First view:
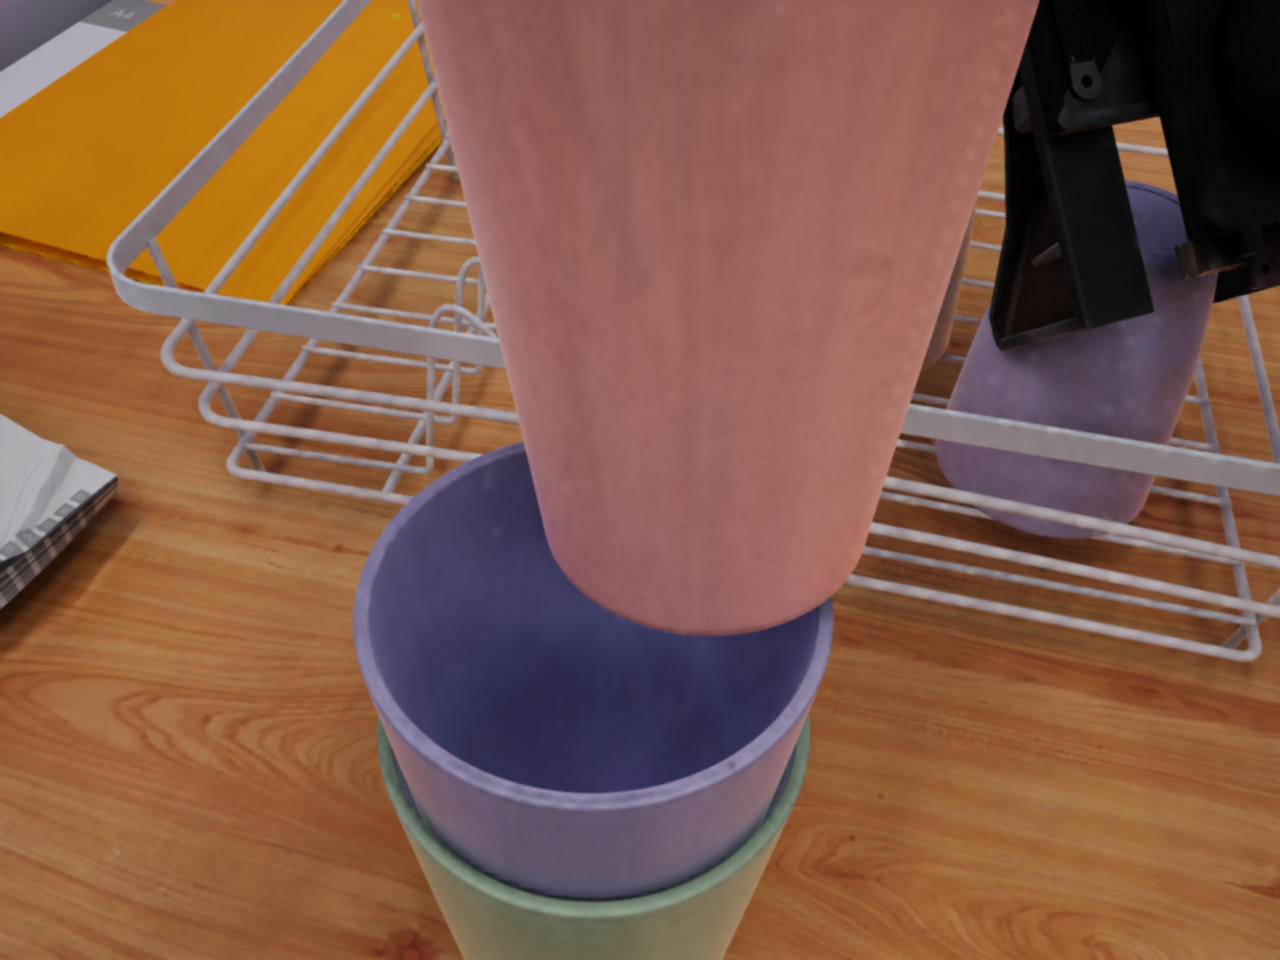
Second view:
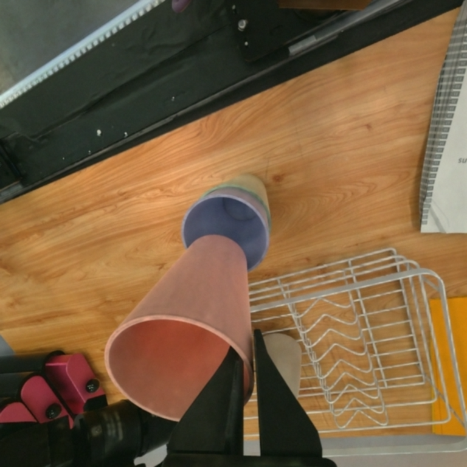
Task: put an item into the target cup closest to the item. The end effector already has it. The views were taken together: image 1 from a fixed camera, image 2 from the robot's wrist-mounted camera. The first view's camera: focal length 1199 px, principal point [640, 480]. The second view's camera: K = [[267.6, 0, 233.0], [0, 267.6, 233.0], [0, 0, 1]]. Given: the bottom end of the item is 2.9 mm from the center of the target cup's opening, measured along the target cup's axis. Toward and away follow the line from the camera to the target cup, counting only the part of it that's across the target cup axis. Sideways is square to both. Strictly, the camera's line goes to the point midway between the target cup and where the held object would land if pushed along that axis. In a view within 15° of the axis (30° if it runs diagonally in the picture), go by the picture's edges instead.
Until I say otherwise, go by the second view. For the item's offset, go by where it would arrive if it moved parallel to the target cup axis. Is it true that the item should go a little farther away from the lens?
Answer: No
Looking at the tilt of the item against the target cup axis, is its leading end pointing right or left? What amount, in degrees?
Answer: 4° left
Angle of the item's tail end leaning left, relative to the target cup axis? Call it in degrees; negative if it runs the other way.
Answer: -4
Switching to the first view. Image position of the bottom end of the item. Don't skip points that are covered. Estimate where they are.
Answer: [704, 521]
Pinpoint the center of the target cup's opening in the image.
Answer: [595, 593]
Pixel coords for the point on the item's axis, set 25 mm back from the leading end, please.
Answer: [708, 419]
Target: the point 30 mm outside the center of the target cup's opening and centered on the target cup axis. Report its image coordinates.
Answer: [595, 477]
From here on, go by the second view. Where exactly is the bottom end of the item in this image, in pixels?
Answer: [216, 261]
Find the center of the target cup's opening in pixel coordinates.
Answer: [224, 238]
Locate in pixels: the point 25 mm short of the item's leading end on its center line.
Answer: [211, 275]
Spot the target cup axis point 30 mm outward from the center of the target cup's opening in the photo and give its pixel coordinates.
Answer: [216, 252]
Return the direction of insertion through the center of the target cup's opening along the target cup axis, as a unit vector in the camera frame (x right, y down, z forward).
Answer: [0.18, -0.39, 0.90]
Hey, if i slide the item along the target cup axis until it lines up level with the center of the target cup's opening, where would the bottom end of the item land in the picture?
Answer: [217, 259]
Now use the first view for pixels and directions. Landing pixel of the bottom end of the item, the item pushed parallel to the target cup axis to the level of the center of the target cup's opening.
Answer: [703, 531]
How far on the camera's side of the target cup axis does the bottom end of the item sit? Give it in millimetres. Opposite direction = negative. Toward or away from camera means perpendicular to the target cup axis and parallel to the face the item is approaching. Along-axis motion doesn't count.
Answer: -17
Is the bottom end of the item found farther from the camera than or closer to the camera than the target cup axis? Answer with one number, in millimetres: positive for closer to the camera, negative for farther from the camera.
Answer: -17
